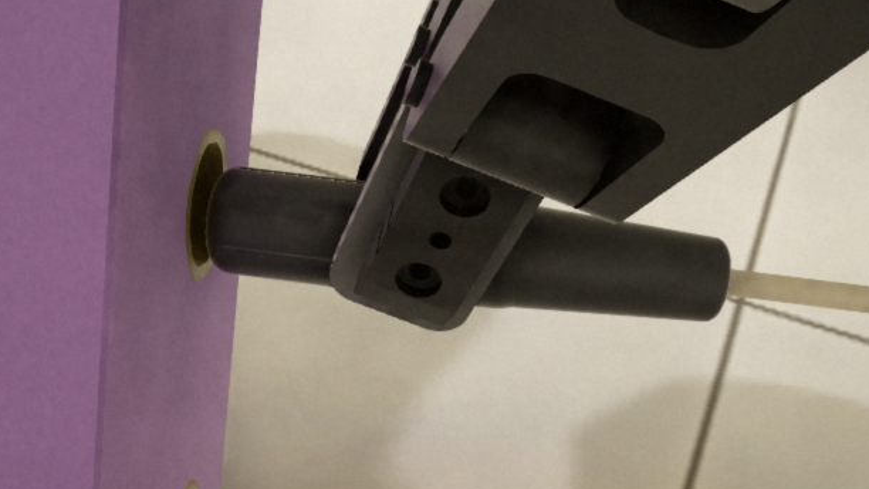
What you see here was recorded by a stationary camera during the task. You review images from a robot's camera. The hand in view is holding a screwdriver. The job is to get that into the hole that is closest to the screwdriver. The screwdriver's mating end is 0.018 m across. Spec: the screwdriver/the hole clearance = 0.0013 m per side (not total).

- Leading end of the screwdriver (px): x=214, y=217
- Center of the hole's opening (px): x=207, y=204
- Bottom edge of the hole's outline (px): x=200, y=267
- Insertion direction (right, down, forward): [-0.99, -0.13, 0.11]
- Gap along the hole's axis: 0.8 mm
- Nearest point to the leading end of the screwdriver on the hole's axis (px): x=212, y=205
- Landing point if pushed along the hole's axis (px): x=210, y=216
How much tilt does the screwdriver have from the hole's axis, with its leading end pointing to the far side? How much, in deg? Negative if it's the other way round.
1
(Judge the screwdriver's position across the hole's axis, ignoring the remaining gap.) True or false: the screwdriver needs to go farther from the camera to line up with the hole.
False
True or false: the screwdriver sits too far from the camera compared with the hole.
True
